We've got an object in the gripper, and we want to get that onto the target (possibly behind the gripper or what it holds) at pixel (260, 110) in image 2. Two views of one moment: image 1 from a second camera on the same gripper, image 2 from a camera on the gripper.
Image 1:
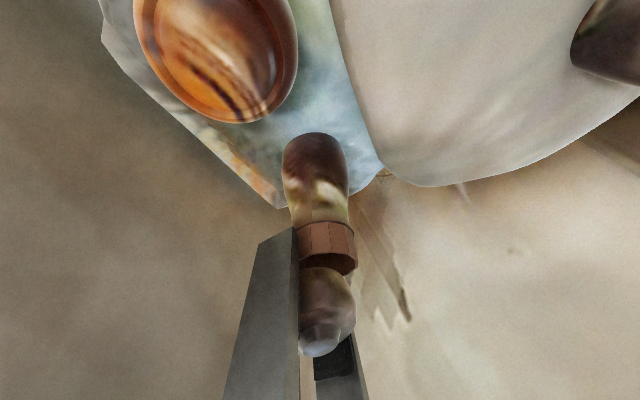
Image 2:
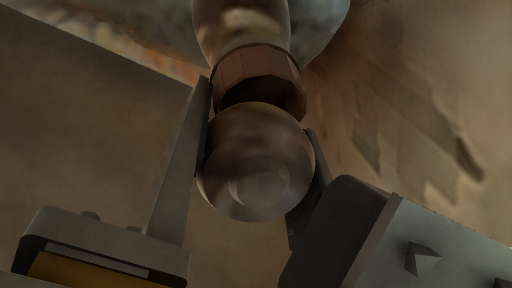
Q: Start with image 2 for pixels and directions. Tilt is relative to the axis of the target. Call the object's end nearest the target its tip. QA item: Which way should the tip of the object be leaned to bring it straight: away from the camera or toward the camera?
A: The tip should be leaned 19° toward the camera.

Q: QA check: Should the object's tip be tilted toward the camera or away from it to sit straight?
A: The tip should be tilted 19° toward the camera.

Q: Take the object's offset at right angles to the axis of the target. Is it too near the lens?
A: No

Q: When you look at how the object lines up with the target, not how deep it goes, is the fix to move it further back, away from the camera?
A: No

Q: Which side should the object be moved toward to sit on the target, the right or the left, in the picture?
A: right

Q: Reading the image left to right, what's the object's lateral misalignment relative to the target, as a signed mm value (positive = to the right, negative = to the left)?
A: -7 mm

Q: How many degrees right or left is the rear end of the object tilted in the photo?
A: 3° right.

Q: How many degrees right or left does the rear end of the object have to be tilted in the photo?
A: 3° left.

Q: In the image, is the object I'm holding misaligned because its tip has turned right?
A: No
